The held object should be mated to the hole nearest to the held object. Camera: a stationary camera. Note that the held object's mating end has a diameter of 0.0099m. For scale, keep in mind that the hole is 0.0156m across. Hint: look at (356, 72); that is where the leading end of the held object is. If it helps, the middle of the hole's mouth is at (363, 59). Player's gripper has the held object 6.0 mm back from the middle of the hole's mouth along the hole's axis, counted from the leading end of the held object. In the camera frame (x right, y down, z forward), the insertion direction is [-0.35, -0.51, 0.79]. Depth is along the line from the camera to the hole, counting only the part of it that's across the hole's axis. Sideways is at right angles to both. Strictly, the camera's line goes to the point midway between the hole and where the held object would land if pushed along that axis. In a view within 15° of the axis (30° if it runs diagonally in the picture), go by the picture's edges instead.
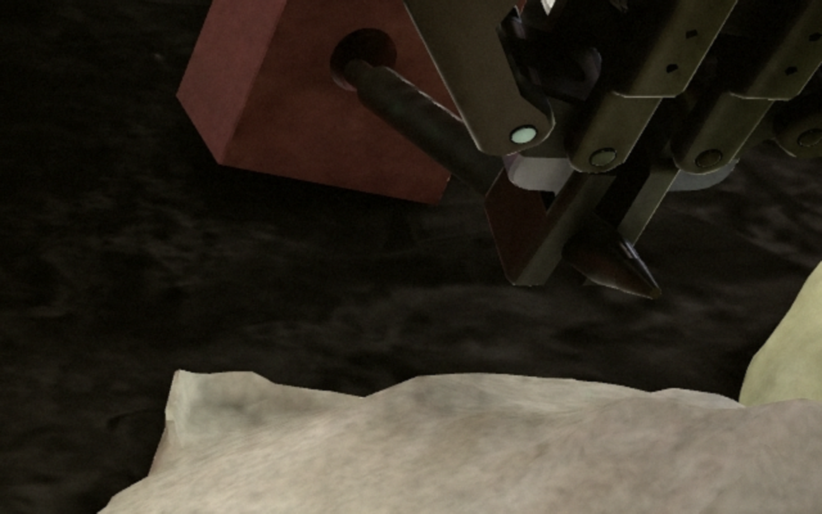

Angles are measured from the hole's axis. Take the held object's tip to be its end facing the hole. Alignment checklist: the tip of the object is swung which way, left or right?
left
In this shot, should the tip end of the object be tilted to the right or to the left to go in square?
It should be tilted to the right.
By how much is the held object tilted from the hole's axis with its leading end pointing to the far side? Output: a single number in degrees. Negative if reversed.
9
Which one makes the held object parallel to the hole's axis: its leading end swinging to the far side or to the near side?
near side
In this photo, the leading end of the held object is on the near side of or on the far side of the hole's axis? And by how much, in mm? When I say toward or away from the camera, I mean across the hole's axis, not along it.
2.6 mm to the near side
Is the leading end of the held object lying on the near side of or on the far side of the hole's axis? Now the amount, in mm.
2.6 mm to the near side
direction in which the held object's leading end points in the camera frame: [-0.38, -0.32, 0.87]
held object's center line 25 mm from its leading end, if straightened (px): (396, 126)
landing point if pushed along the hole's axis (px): (347, 59)
